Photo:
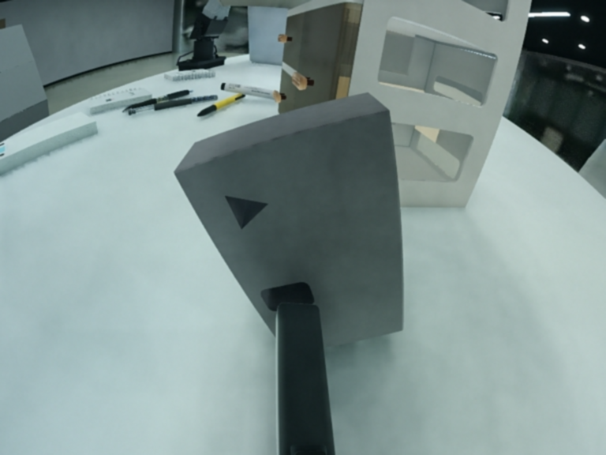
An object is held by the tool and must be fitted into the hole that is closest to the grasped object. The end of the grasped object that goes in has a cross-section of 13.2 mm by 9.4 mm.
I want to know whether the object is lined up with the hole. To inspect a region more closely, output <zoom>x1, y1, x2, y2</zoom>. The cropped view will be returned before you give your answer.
<zoom>190, 195, 450, 455</zoom>
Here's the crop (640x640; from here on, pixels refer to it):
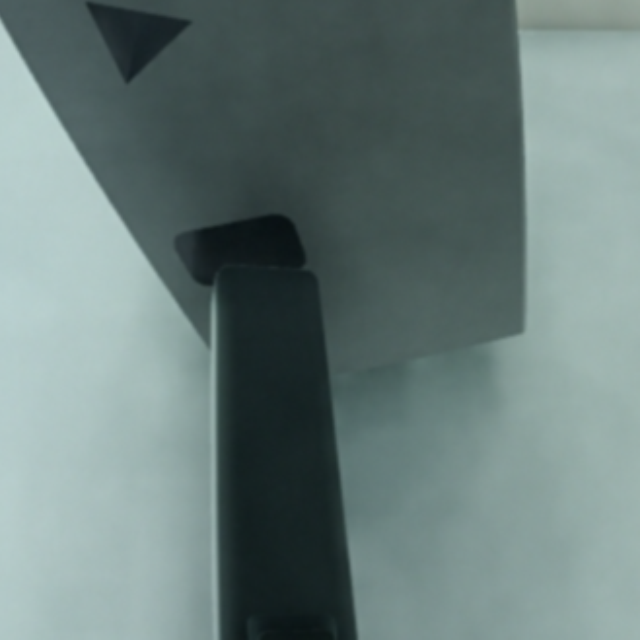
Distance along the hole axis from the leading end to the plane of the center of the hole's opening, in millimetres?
3.4 mm
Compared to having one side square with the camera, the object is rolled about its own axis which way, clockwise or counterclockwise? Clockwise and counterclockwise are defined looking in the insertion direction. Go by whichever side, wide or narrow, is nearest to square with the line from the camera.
Clockwise
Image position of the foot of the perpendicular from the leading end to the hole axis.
(241, 273)
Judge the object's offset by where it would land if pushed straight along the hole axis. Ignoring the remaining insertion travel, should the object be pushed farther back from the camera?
No.
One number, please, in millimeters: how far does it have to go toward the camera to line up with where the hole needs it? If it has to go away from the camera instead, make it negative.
+2.0 mm
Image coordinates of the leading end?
(263, 281)
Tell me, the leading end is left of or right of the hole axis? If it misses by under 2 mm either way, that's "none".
Right
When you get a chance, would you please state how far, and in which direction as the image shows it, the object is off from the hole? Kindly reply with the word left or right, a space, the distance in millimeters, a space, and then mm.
right 2.9 mm
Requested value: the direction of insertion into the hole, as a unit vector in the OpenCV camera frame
[-0.04, -0.62, 0.79]
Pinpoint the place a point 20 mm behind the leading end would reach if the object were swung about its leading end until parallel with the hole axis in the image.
(269, 420)
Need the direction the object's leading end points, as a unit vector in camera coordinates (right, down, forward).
[-0.05, -0.60, 0.80]
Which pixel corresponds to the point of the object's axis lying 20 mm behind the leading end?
(270, 419)
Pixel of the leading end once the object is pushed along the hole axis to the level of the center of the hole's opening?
(262, 261)
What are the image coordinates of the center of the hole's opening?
(240, 252)
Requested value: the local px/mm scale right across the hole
7.6
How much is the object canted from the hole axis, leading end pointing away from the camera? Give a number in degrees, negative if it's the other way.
1
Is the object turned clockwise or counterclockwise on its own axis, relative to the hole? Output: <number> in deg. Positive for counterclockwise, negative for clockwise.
-23
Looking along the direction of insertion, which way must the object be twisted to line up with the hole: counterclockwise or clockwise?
counterclockwise
